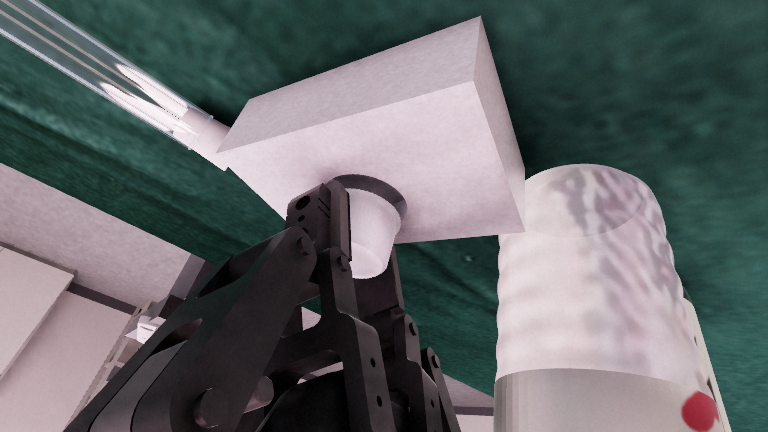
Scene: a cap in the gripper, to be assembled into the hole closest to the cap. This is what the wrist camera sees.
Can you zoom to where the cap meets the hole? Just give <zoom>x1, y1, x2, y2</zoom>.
<zoom>300, 160, 460, 320</zoom>
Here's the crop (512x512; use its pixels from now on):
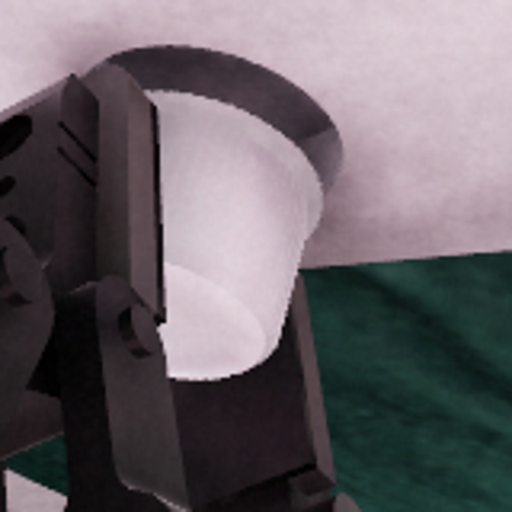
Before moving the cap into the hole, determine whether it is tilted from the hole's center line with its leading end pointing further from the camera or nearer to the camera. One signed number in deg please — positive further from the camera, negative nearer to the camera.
+1
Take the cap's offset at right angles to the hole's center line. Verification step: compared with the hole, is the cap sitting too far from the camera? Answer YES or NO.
YES
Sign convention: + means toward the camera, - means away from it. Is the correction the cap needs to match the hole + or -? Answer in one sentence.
The correction is +.
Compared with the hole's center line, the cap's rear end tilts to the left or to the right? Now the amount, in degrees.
1 degree left
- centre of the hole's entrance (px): (207, 139)
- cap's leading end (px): (194, 178)
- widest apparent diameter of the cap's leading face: 263 px
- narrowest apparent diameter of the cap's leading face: 149 px
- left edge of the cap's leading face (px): (67, 139)
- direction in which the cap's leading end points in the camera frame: [0.21, -0.79, 0.58]
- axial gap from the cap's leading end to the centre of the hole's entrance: 2.6 mm
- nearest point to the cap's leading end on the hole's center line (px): (202, 154)
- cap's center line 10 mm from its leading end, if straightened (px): (175, 240)
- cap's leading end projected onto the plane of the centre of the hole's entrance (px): (198, 162)
